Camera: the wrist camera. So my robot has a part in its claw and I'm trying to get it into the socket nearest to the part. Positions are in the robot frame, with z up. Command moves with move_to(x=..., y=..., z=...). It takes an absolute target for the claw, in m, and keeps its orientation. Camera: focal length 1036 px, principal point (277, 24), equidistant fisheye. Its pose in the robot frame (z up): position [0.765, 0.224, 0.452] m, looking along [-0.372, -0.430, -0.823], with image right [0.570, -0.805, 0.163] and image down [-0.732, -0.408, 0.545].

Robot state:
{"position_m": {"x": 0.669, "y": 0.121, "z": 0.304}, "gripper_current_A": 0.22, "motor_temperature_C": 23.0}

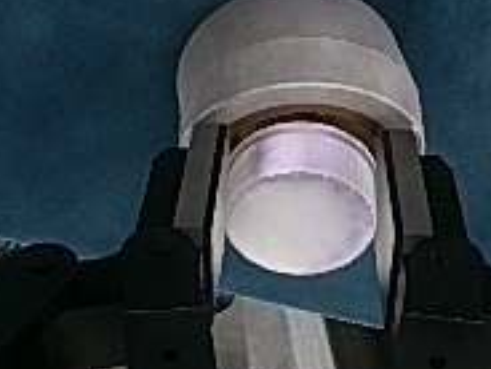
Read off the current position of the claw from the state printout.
{"x": 0.669, "y": 0.121, "z": 0.304}
